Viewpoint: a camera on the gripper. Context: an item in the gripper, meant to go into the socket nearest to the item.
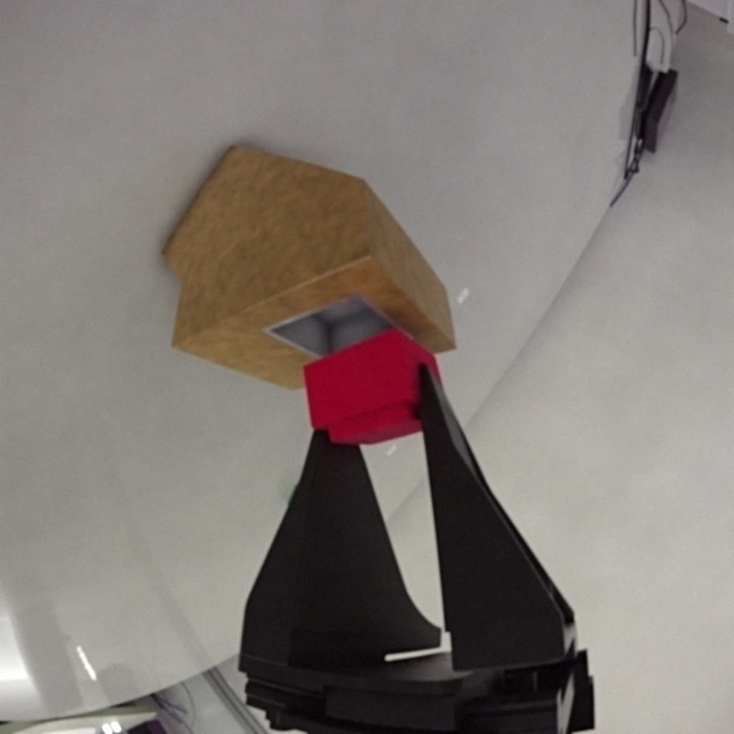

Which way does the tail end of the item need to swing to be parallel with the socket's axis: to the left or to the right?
Left

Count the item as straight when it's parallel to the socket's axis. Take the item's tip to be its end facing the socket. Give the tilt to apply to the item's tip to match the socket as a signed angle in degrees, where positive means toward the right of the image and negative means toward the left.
+6.8°

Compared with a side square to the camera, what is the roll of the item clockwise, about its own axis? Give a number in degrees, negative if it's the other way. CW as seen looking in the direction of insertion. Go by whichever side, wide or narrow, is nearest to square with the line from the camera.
-25.0

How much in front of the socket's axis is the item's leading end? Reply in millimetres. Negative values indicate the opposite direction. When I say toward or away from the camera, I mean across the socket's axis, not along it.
-1.0

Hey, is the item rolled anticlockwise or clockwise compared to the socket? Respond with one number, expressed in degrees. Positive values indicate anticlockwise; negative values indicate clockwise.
0.2

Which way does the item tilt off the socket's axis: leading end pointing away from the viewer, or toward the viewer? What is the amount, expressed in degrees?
0.0 deg
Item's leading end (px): (373, 360)
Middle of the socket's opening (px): (340, 334)
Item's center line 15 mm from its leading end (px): (382, 406)
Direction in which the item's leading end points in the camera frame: [-0.18, -0.92, 0.34]
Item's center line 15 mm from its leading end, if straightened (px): (376, 406)
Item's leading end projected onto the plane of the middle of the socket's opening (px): (371, 333)
